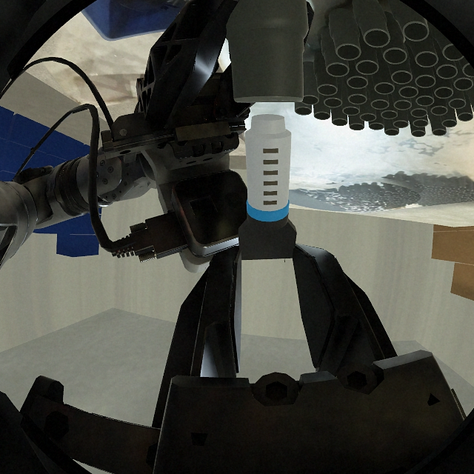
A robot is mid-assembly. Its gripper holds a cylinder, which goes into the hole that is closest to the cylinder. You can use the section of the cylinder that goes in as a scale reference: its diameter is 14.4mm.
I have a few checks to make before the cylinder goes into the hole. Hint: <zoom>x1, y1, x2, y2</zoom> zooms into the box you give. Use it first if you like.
<zoom>170, 40, 410, 280</zoom>
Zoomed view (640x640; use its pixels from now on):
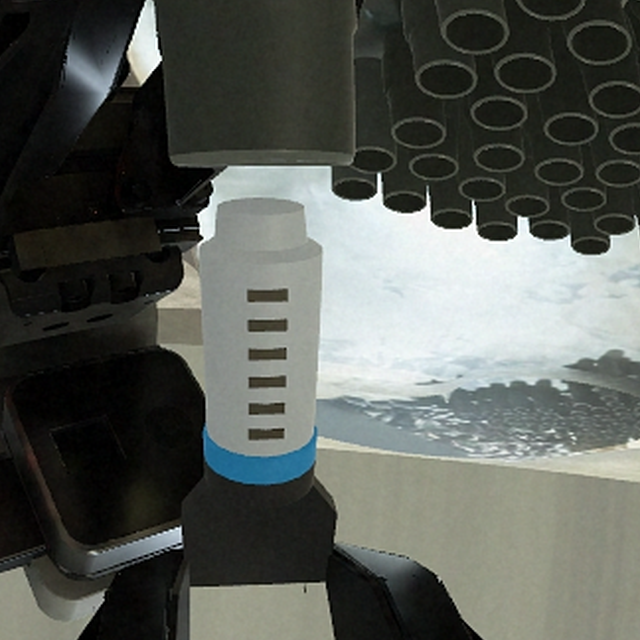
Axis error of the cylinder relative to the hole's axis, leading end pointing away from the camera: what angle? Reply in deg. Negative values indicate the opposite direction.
-10
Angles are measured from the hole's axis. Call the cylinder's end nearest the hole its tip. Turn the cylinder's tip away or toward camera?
away
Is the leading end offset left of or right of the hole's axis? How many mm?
0 mm
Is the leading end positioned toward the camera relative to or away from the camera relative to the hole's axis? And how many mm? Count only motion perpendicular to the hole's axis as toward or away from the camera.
Hard to tell from this view: probably between 4 mm toward and 26 mm away. I'd look again from closer, or from another side.
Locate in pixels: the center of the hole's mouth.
(262, 162)
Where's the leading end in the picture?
(260, 205)
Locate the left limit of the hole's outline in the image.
(181, 165)
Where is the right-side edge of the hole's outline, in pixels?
(343, 163)
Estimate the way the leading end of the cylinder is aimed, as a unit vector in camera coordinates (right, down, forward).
[-0.06, -0.77, -0.64]
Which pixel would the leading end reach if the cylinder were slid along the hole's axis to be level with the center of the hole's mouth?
(258, 162)
